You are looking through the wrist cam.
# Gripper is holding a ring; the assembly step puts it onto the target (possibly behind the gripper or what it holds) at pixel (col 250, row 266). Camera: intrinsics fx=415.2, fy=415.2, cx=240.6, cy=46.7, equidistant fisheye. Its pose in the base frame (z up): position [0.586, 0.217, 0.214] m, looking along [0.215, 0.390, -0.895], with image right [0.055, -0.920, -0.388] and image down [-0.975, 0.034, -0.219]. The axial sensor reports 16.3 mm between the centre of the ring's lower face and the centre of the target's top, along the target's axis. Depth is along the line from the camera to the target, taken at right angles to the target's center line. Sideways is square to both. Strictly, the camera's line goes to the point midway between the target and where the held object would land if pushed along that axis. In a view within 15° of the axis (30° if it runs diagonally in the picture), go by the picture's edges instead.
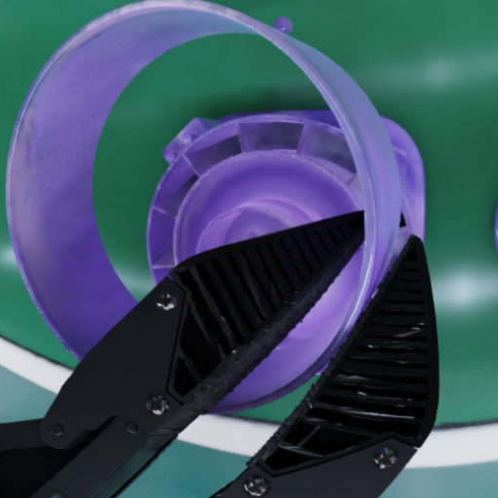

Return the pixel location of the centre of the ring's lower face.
(219, 198)
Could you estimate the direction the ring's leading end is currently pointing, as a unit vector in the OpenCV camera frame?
[0.38, 0.21, 0.90]
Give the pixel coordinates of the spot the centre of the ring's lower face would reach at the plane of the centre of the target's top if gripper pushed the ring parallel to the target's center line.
(237, 194)
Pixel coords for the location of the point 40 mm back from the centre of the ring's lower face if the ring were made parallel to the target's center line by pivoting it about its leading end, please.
(156, 213)
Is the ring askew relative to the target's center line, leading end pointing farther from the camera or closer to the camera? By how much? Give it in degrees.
0°
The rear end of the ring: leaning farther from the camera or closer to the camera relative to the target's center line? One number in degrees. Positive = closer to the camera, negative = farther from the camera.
0
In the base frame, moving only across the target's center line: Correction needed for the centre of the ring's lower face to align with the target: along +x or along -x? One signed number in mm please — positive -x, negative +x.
29.4
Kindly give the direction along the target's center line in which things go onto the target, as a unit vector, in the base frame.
[0.00, 0.00, -1.00]
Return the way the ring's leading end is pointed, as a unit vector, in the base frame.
[0.01, 0.01, -1.00]
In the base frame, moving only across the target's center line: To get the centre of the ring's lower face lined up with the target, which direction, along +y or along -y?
-y
